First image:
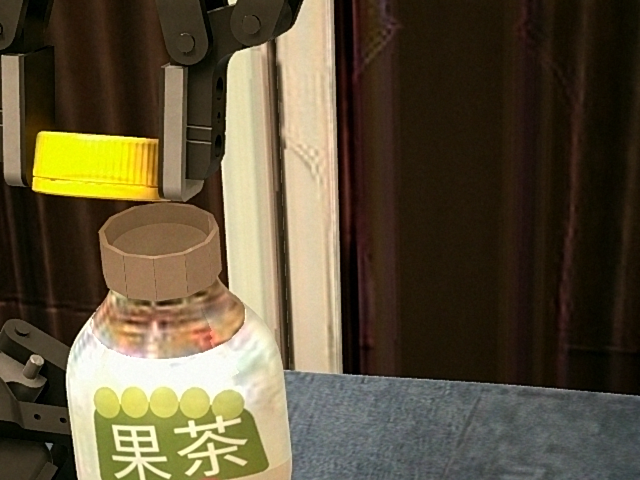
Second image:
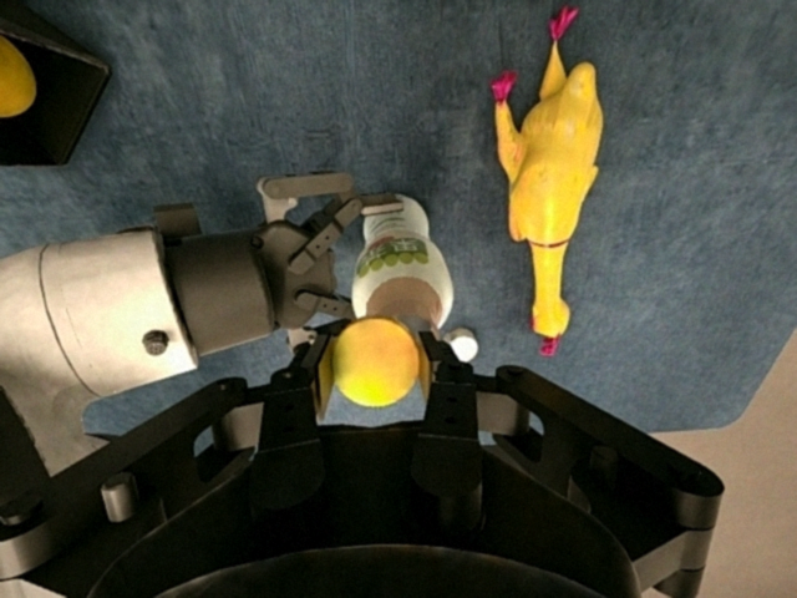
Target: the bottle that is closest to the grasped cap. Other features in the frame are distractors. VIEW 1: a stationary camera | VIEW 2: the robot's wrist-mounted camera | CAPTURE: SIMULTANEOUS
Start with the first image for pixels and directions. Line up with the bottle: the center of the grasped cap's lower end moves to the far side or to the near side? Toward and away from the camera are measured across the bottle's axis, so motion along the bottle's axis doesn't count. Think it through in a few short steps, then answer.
The first image: leading end at [102, 195], bottle at [158, 229]
The second image: leading end at [376, 354], bottle at [407, 340]
Let g be the gap along the axis, d the offset away from the first image's camera, and s the offset to the right in the first image
s ≈ -14.7 mm
In the first image it looks 10.8 mm out along the axis: 0.88 g + 0.47 d + 0.01 s = 10.8
In the second image it looks 4.7 mm out along the axis: 0.57 g - 0.79 d - 0.21 s = 4.7
Solving: g = 9.8 mm, d = 5.0 mm
=> Near side
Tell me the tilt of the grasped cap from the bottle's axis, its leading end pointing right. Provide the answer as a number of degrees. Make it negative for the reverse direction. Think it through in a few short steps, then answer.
Leading end at [102, 195]
10 mm back along its center line: [105, 160]
If it were straight, that would be at [99, 163]
The difference has a component of 5.8 px right
At about 3.61 px/mm, that's 5.8 / 3.61 = 1.6 mm
Its rear end leans asin(1.6 / 10) = 9° that way, so its leading end points left
=> -9
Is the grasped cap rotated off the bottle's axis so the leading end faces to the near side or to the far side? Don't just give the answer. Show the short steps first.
If it were straight, the grasped cap would be seen about 63° from end-on
It's seen about 88° from end-on
Its rear end leans 88 - 63 = 25° to the far side, so its leading end points to the near side
=> Near side
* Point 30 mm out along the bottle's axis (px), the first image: [150, 133]
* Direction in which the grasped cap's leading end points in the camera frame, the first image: [-0.07, 1.00, 0.06]
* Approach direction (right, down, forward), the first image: [0.04, 0.88, 0.48]
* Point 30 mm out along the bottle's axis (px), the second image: [412, 381]
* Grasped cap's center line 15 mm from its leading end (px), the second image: [375, 361]
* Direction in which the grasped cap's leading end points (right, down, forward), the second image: [-0.05, -0.03, 1.00]
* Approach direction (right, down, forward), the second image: [-0.06, -0.46, 0.88]
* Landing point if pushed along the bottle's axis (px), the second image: [376, 343]
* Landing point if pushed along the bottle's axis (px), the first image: [105, 226]
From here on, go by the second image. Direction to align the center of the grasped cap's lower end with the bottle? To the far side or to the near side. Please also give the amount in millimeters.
Near side, 0.2 mm
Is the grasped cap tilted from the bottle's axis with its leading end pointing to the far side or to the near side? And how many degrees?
Far side, 26°
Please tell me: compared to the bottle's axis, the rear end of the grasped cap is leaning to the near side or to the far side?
Near side
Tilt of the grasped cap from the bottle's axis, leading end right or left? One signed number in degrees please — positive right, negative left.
-1
